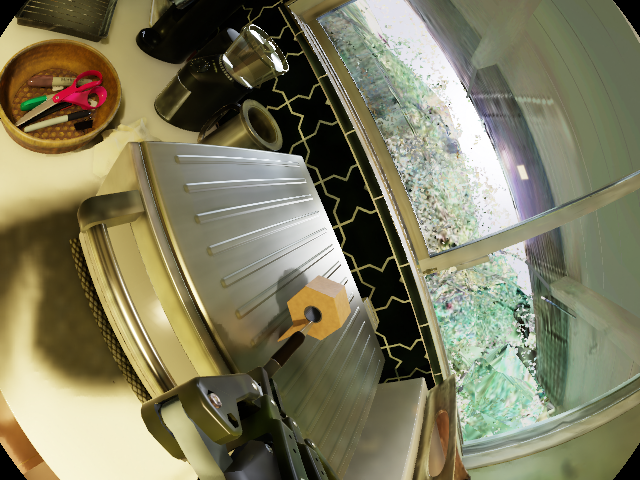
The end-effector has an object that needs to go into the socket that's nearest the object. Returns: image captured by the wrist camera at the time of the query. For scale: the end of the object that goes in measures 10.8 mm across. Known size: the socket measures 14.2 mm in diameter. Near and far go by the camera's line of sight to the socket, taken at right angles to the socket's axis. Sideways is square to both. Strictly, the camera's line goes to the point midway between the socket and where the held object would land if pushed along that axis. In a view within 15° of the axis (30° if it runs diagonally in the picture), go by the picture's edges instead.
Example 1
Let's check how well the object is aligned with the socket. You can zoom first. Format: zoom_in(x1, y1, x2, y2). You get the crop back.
zoom_in(240, 280, 340, 380)
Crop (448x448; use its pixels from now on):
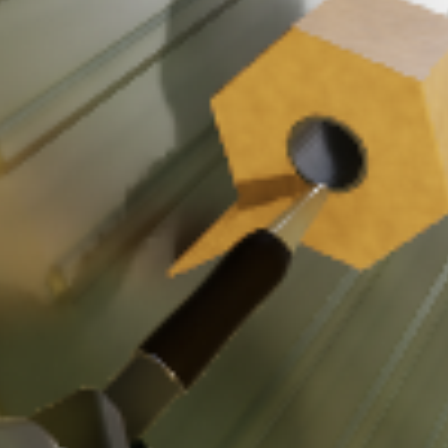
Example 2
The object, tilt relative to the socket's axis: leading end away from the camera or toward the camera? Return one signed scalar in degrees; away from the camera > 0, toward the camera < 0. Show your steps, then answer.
If it were straight, the object would be seen about 38° from end-on
It's seen about 59° from end-on
Its rear end leans 59 - 38 = 21° away from the camera, so its leading end points toward the camera
Answer: -21
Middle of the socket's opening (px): (326, 154)
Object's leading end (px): (323, 188)
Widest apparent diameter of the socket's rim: 77 px
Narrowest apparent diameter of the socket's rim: 60 px
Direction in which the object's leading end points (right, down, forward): [0.54, -0.45, 0.71]
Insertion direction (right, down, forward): [0.38, -0.20, 0.90]
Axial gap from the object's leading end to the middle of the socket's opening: 4.9 mm
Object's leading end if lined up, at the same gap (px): (315, 166)
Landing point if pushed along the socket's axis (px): (334, 176)
